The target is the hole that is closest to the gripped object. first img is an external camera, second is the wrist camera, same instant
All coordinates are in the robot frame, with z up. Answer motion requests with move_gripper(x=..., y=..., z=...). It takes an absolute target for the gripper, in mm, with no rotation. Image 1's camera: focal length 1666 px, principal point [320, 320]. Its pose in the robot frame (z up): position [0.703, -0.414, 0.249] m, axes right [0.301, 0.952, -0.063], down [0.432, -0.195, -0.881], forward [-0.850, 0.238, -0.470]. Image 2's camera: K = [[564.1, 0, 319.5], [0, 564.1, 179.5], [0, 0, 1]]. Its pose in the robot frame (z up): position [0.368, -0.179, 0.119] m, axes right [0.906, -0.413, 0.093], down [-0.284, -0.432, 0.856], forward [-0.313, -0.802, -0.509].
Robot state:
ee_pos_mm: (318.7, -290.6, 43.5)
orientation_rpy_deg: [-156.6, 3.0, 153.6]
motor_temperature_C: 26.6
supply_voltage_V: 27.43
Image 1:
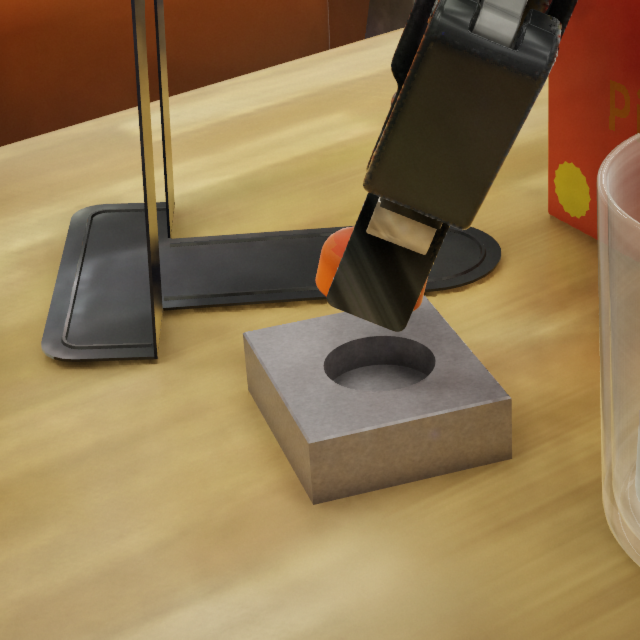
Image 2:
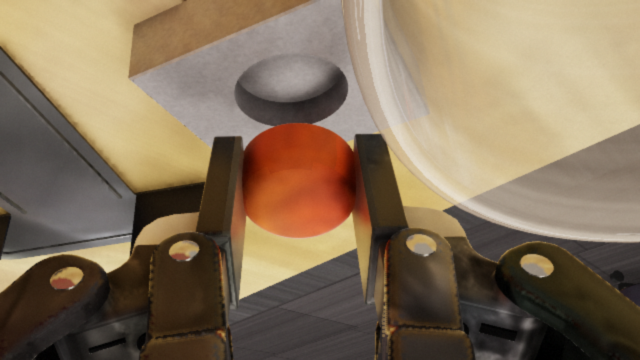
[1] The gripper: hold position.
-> move_gripper(x=318.7, y=-290.6, z=43.5)
